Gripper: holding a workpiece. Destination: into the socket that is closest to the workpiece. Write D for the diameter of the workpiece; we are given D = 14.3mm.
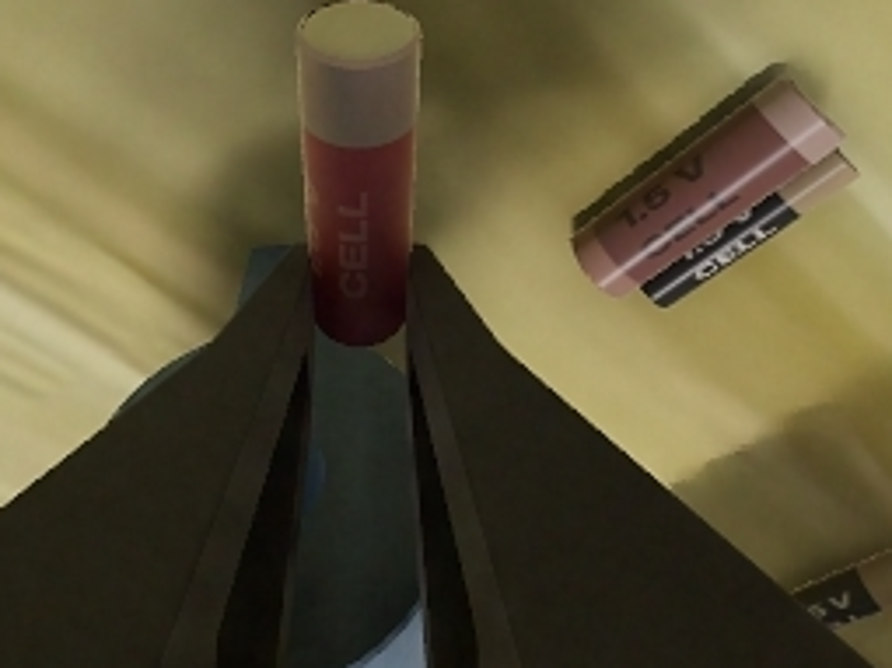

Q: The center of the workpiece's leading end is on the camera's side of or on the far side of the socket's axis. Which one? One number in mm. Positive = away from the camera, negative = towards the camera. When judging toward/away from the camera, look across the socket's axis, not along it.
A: 11.4
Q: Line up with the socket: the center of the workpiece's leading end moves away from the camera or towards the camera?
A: towards
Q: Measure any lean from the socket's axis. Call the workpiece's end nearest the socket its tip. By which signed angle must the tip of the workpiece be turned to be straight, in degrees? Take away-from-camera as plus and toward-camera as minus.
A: -6.1°
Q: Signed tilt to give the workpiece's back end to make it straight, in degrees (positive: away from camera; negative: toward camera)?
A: +6.1°
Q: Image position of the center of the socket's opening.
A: (267, 473)
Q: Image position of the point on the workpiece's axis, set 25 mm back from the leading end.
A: (359, 190)
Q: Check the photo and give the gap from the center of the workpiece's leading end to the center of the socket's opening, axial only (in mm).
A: 18.8
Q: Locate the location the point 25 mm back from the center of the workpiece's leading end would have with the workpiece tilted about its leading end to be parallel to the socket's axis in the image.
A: (359, 177)
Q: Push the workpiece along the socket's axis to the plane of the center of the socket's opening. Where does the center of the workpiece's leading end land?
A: (360, 397)
